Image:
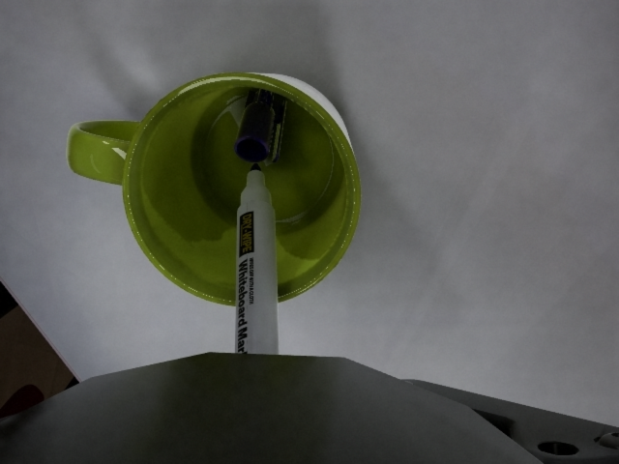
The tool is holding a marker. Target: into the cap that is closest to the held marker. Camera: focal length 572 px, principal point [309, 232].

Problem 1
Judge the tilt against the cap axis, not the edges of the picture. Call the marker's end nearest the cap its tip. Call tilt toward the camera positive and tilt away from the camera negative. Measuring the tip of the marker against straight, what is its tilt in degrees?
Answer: -4°
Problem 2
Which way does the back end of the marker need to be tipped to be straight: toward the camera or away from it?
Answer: The back end needs to be tipped away from the camera.
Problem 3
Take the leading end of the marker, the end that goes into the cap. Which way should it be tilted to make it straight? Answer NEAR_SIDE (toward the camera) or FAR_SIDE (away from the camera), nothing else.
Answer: NEAR_SIDE
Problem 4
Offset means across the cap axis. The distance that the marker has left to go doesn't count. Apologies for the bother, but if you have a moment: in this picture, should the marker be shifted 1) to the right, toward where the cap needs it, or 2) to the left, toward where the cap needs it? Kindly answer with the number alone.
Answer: 2
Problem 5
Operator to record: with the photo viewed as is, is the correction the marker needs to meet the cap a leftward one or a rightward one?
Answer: Leftward
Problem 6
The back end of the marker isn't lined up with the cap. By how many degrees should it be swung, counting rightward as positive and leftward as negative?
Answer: -9°
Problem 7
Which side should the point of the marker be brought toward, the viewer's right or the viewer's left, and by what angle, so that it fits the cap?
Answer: The viewer's right, 9°
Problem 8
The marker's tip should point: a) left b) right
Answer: b
